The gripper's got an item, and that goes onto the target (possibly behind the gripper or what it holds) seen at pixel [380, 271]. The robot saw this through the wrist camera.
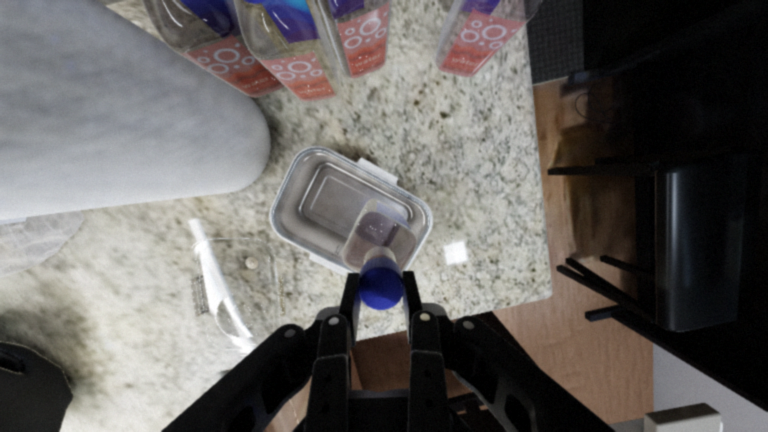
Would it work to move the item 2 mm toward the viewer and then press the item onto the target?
Yes. It's already straight, so go ahead.
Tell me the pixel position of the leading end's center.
[380, 278]
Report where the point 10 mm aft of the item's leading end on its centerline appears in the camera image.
[380, 284]
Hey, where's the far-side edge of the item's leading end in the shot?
[381, 298]
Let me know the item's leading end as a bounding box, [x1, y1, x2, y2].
[359, 257, 402, 298]
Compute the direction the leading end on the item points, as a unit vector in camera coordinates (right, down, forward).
[-0.02, -0.18, 0.98]
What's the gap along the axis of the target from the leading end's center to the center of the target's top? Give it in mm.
7 mm
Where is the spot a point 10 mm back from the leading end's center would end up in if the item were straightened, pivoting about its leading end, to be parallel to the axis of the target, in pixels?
[381, 284]
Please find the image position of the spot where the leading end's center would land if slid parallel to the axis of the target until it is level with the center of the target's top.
[380, 274]
